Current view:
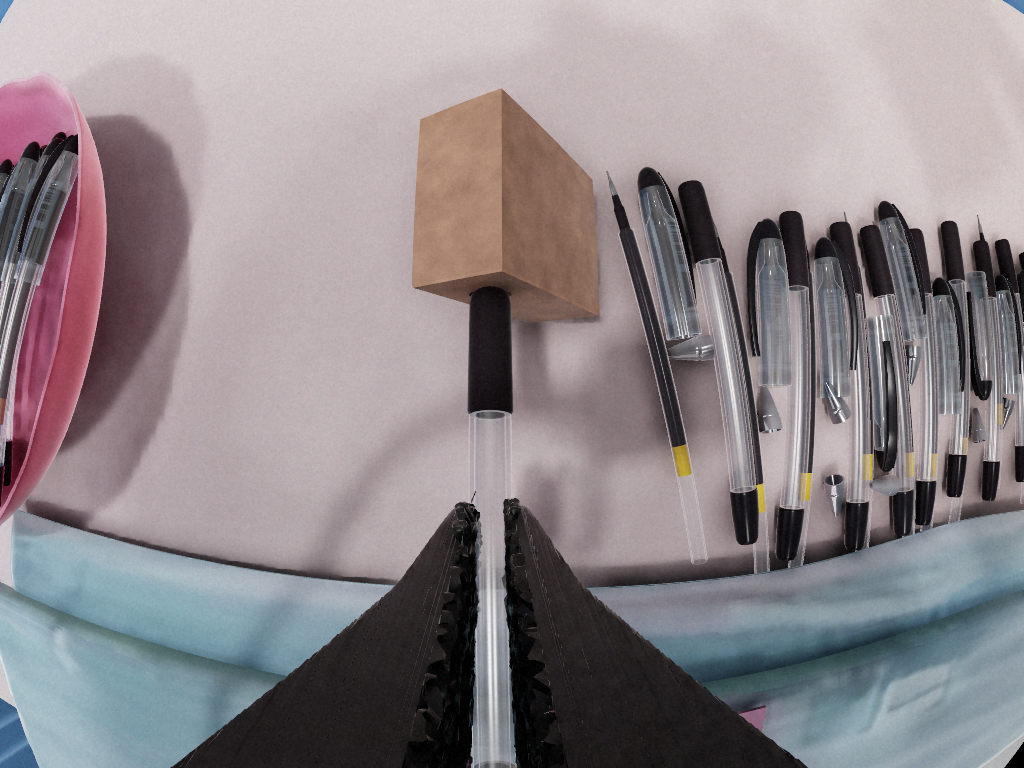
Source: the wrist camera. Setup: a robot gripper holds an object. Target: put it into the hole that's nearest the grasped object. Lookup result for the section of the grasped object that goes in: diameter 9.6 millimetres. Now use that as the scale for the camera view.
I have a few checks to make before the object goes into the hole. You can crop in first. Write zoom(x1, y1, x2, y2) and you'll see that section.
zoom(370, 200, 590, 420)
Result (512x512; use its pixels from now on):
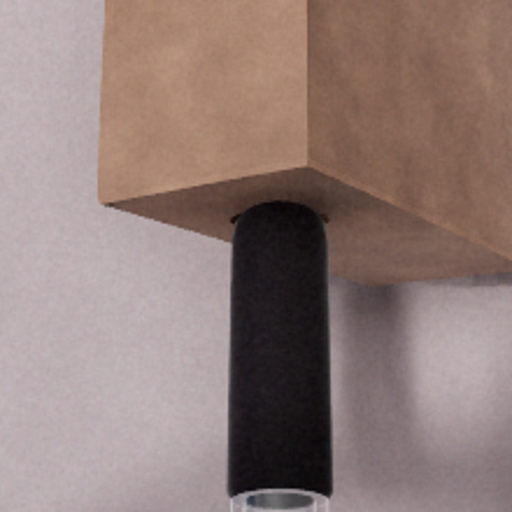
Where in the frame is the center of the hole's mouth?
(279, 220)
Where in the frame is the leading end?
(280, 219)
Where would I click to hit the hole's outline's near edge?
(279, 208)
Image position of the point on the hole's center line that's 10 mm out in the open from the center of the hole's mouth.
(280, 315)
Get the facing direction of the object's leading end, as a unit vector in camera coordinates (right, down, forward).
[-0.01, -0.95, 0.30]
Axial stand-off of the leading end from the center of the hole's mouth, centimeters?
0.11 cm
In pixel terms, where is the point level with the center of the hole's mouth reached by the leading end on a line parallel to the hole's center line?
(279, 209)
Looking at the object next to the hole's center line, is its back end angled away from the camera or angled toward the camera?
Toward
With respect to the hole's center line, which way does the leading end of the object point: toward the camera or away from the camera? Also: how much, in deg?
Away, 14°
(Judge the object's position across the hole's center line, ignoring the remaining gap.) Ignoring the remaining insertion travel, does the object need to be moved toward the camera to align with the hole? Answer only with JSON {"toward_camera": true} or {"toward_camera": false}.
{"toward_camera": false}
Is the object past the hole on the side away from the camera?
No
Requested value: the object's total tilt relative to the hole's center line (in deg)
14°
